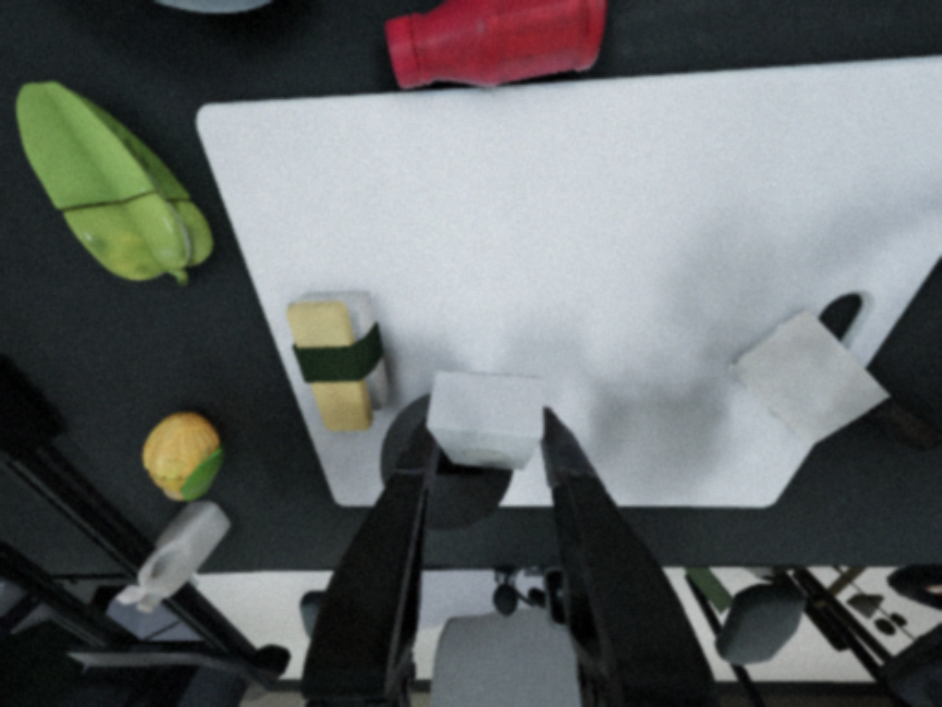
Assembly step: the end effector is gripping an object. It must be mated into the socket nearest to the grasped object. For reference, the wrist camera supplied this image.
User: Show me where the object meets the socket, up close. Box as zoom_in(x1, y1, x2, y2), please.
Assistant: zoom_in(400, 290, 650, 540)
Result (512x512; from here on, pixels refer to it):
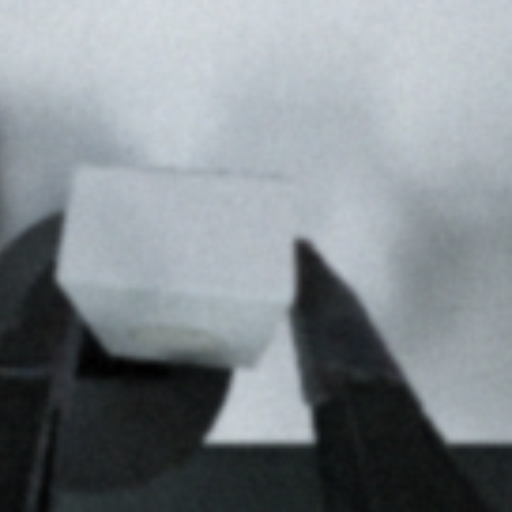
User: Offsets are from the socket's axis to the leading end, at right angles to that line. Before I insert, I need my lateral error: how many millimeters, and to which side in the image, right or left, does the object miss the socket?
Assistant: 22.9 mm, right
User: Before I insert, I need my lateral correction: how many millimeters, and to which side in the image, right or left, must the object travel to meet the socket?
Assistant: 22.9 mm, left
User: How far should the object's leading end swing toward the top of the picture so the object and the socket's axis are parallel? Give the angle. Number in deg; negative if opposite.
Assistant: 0
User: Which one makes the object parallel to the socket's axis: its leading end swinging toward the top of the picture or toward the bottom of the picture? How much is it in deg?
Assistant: 0 degrees
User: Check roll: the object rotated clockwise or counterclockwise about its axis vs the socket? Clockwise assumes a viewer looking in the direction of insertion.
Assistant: Clockwise
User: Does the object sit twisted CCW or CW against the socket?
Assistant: It sits twisted 6° CW.
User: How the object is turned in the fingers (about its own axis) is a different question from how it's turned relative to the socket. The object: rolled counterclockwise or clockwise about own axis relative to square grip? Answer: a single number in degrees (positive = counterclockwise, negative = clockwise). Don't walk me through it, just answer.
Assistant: -6
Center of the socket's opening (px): [97, 333]
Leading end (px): [183, 321]
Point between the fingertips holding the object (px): [181, 245]
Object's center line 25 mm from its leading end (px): [182, 296]
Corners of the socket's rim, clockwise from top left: [30, 291], [169, 290], [169, 378], [21, 378]
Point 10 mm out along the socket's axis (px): [91, 325]
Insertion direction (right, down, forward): [0.06, 0.48, 0.87]
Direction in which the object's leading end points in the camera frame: [0.07, 0.48, 0.88]
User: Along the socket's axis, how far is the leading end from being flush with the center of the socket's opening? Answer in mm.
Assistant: Can't tell exactly from nearly end-on: probably 1 to 20 mm. A side view would help.
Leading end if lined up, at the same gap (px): [93, 327]
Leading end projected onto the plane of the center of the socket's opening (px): [184, 327]
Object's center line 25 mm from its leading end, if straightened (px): [182, 295]
